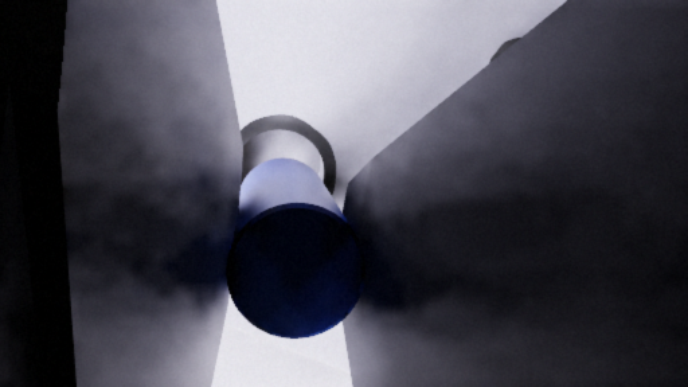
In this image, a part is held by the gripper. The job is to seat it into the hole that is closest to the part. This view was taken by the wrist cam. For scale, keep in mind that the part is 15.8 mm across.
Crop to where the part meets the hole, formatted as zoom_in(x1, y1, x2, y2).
zoom_in(130, 37, 480, 387)
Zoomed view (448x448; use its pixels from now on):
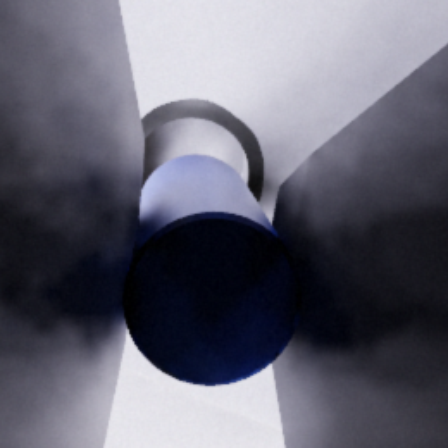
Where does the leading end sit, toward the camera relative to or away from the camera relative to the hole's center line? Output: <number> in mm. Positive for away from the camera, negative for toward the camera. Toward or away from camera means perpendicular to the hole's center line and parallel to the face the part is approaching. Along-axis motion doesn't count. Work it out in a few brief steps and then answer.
Leading end at (195, 210), hole at (190, 175)
Gap along the axis ≈ 7.6 mm
Pushed straight in, it lands at (192, 193)
Its miss has a component of 18.4 px away from the camera
Scale that way ≈ 6.5 px/mm
Offset = 18.4 / 6.5 = 2.8 mm
So: 2.8
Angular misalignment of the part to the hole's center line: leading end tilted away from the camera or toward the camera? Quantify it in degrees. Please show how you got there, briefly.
Leading end at (195, 210)
30 mm back along its center line: (204, 255)
If it were straight, that would be at (209, 299)
The difference has a component of 42.7 px toward the camera
At about 8.49 px/mm, that's 42.7 / 8.49 = 5.0 mm
Its back end leans asin(5.0 / 30) = 10° that way, so its leading end points away from the camera
So: away, 10°
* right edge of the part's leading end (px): (251, 201)
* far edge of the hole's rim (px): (199, 229)
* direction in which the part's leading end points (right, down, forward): [-0.12, -0.15, 0.98]
